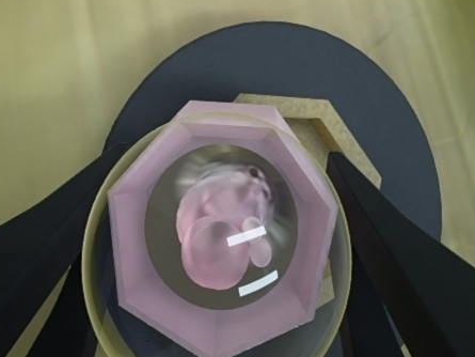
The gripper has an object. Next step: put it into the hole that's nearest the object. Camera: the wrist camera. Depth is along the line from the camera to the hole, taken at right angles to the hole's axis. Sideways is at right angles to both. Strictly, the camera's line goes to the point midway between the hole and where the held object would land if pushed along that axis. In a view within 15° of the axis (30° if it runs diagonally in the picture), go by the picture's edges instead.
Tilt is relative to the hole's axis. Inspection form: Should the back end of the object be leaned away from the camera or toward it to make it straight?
The back end should be leaned 13.0° away from the camera.

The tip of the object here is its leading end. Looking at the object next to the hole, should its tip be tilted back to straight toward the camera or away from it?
Its tip should be tilted back toward the camera.

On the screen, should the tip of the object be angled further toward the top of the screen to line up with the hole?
No

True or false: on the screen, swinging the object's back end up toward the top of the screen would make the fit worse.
False

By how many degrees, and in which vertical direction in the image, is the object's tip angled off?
8.1° up

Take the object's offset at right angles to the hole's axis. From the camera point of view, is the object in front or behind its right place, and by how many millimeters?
In front, 18.8 mm
